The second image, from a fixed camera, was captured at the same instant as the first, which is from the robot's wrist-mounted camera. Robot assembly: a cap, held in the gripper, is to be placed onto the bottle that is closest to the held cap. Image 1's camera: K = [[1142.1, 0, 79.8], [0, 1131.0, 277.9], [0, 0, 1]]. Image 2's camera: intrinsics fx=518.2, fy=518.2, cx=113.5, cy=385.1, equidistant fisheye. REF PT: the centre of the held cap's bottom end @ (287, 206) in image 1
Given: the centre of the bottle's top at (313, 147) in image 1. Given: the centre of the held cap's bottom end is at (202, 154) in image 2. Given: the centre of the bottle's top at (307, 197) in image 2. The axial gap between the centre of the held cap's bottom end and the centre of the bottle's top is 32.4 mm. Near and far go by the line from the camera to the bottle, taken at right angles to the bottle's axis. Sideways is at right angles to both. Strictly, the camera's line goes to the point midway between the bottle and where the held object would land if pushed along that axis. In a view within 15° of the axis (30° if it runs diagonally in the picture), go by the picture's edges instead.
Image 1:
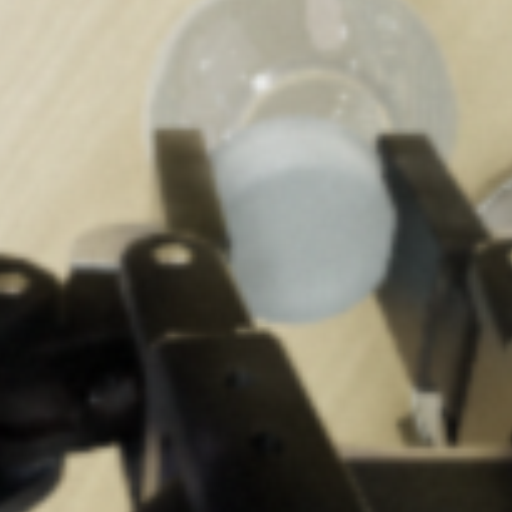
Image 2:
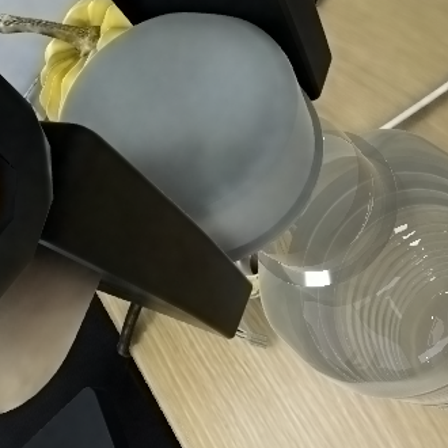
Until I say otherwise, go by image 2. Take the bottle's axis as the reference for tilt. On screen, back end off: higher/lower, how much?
Higher, 13°

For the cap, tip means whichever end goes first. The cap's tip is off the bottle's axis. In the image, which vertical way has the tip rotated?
Down

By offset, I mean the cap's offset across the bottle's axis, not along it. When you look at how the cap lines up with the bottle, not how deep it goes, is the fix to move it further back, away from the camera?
Yes

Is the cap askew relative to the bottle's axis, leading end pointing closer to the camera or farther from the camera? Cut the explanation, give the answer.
Farther

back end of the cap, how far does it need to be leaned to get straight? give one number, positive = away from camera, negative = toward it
+14°
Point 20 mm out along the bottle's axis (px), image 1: (323, 165)
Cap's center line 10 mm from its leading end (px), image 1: (298, 240)
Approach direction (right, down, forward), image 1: [0.12, -0.25, 0.96]
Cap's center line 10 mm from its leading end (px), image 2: (171, 112)
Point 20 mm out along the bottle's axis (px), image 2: (244, 149)
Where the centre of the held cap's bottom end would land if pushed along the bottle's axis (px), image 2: (319, 233)
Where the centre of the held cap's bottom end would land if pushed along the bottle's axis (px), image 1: (277, 171)

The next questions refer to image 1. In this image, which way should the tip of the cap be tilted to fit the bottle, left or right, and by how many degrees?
Right, 6 degrees

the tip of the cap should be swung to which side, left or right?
right
